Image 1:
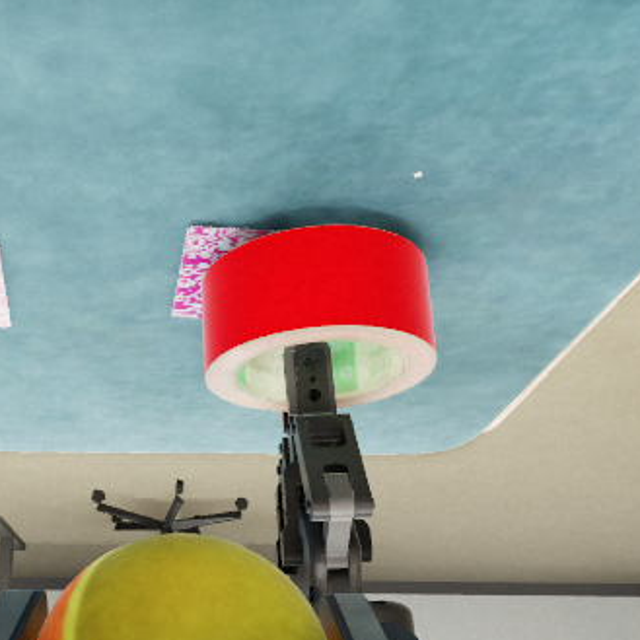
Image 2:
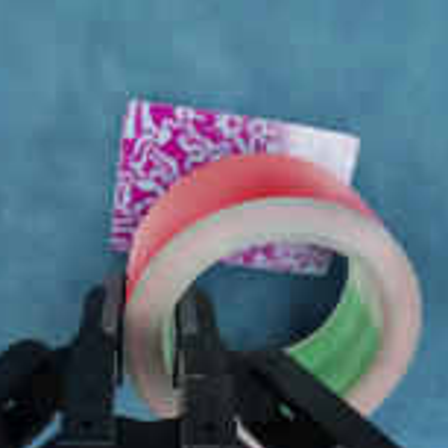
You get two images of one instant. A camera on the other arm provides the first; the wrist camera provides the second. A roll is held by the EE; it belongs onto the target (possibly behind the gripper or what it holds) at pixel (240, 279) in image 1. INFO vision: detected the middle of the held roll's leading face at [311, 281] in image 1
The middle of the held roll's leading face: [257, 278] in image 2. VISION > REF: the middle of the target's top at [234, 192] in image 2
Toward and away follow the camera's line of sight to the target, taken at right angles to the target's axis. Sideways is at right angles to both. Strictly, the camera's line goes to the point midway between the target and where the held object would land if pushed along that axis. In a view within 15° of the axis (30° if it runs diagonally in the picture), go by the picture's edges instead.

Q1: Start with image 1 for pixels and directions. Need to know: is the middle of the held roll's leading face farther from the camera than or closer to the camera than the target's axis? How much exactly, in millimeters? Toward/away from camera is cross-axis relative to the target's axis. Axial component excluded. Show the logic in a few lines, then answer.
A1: Image 1: leading end at [311, 281], target at [240, 279]
Image 2: leading end at [257, 278], target at [234, 192]
Let g be the gap along the axis, d the offset away from image 1's camera, and s the offset to the right in image 1
s ≈ 32.4 mm
In image 1 it looks 2.0 mm out along the axis: 0.88 g + 0.47 d - 0.02 s = 2.0
In image 2 it looks -5.0 mm across the axis (right is positive): -0.93 d - 0.37 s = -5.0
Solving: g = 7.0 mm, d = -7.5 mm
=> closer, 7.5 mm
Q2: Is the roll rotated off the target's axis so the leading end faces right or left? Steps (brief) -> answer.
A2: Leading end at [311, 281]
30 mm back along its center line: [316, 343]
If it were straight, that would be at [313, 342]
The difference has a component of 2.8 px right
At about 2.28 px/mm, that's 2.8 / 2.28 = 1.2 mm
Its rear end leans asin(1.2 / 30) = 2° that way, so its leading end points left
=> left
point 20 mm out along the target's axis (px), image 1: [241, 318]
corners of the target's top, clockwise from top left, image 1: [188, 226], [322, 233], [283, 321], [172, 317]
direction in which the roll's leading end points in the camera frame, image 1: [-0.03, -0.96, 0.27]
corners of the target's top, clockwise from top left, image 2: [125, 102], [360, 138], [326, 275], [110, 249]
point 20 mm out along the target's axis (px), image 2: [242, 210]
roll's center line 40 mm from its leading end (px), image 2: [275, 336]
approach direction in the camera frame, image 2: [-0.01, -0.51, 0.86]
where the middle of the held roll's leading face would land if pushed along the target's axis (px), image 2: [254, 270]
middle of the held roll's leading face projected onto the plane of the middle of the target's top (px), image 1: [311, 267]
